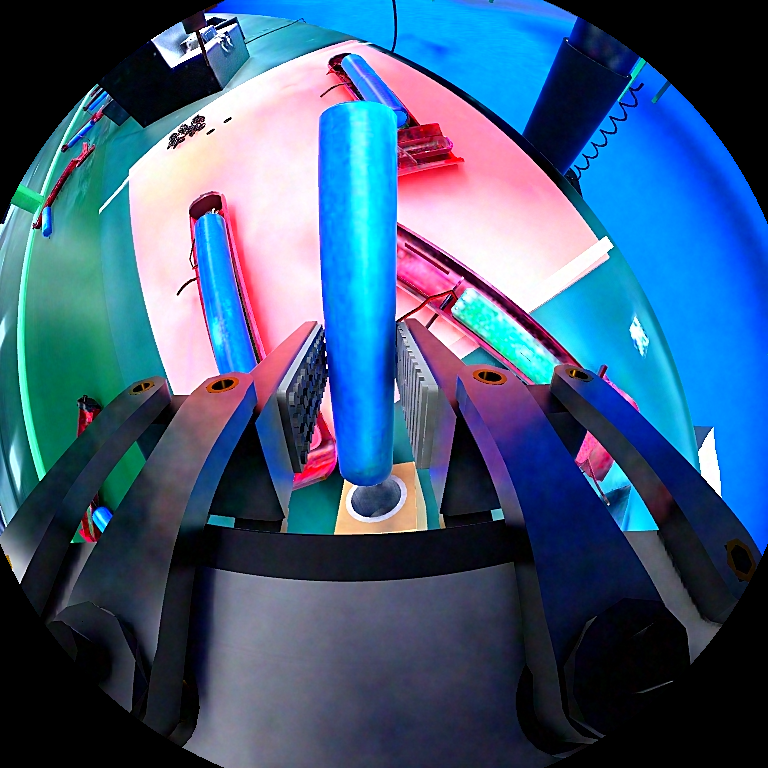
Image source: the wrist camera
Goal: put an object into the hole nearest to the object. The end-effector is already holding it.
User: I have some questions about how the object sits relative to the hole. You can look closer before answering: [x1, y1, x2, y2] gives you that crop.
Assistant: [180, 270, 480, 570]
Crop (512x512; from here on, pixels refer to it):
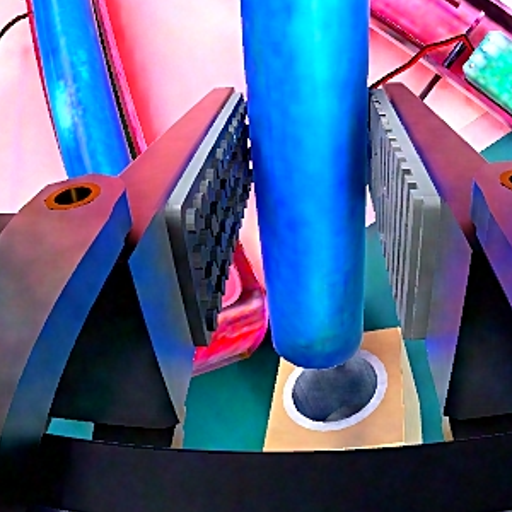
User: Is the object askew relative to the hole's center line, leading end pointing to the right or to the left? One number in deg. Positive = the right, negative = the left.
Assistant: -13
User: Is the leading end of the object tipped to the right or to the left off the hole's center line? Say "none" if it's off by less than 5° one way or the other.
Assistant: left
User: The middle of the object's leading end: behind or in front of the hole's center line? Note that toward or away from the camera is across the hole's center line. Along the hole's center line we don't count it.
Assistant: behind
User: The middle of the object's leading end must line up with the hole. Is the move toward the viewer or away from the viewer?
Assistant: toward
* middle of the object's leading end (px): (317,340)
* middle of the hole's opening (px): (334,386)
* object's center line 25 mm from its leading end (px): (314,268)
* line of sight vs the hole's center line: 42°
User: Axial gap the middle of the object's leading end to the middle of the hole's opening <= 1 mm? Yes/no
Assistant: no
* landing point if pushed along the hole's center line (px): (333,376)
